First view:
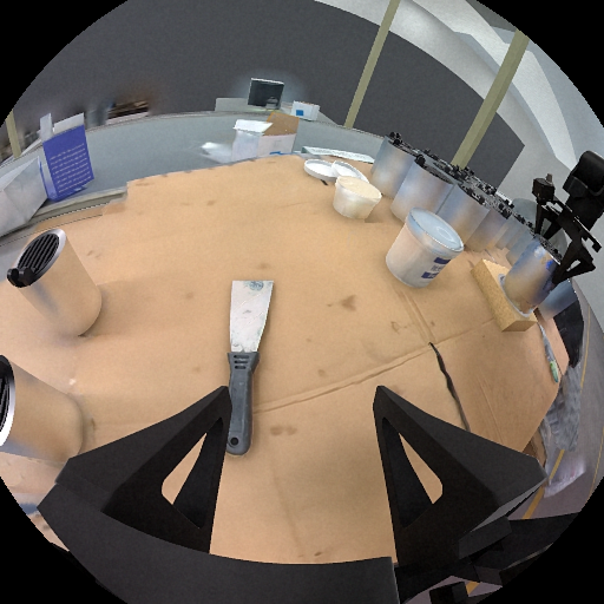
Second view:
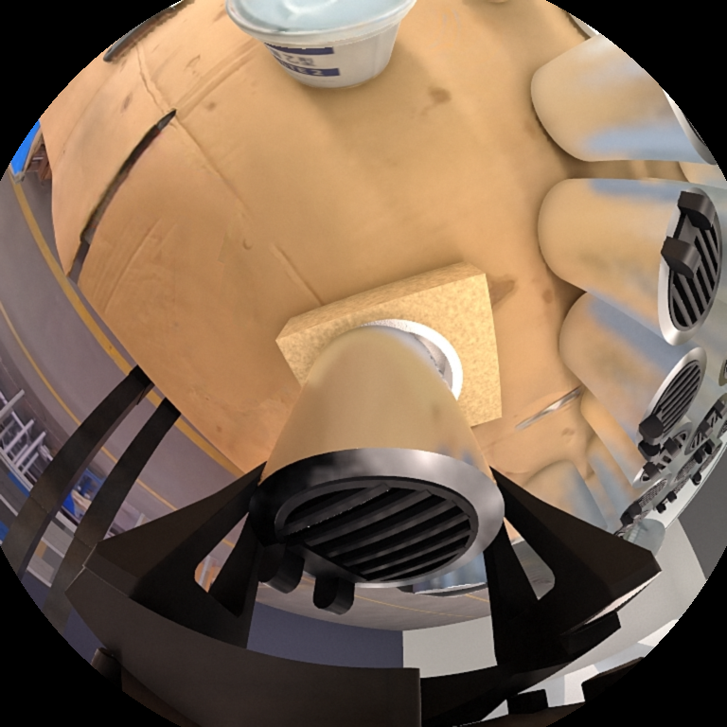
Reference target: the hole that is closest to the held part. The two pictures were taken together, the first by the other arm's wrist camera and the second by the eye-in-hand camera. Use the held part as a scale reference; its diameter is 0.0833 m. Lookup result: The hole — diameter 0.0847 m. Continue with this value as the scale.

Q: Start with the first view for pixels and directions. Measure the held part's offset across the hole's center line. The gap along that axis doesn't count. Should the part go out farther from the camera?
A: Yes
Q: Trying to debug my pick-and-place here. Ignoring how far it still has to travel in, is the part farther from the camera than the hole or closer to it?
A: Closer
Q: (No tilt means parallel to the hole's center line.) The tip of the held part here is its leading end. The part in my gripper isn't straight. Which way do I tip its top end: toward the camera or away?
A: Away from the camera.
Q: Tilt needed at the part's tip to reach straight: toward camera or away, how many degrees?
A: Toward, 6.8°
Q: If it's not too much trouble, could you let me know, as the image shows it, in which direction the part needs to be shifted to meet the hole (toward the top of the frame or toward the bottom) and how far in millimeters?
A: Toward the top of the frame, 5 mm
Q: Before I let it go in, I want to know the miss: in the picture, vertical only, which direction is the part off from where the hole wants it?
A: Down
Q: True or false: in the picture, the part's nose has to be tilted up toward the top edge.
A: True
